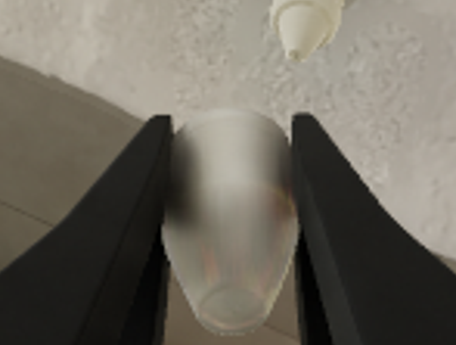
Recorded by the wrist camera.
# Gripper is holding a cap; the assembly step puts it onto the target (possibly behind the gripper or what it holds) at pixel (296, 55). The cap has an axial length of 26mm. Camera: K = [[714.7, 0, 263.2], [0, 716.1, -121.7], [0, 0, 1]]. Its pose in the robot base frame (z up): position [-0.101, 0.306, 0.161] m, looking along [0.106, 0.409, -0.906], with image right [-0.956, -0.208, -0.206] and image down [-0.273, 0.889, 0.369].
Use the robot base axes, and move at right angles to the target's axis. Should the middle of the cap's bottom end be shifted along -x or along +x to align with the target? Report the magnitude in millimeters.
5.6 mm -x
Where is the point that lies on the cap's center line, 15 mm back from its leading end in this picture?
[231, 238]
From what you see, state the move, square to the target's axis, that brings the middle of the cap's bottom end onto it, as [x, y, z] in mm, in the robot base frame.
[-5.6, -6.4, 0.0]
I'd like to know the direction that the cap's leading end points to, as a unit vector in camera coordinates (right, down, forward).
[-0.06, -0.37, 0.93]
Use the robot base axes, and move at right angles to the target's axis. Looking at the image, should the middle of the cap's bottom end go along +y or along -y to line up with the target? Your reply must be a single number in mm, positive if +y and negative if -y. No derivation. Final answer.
-6.4
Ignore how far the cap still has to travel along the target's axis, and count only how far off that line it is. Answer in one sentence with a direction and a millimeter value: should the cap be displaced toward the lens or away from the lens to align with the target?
It should be displaced 6.5 mm toward the lens.
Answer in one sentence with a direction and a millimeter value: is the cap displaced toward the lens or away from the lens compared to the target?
It is displaced 6.5 mm away from the lens.
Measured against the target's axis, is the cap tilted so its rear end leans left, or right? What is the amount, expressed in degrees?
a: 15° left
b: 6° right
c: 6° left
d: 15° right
d
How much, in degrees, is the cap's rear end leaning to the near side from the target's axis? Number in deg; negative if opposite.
4
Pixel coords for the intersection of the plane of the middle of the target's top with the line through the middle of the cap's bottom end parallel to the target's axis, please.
[258, 74]
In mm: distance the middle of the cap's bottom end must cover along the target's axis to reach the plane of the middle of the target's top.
20.6 mm
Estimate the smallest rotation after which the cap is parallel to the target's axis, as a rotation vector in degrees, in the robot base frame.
[-4, 15, 0]
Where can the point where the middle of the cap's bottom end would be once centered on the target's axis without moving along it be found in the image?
[273, 137]
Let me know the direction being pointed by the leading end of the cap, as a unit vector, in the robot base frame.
[0.26, 0.07, -0.96]
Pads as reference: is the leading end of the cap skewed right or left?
Left
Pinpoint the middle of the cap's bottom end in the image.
[229, 156]
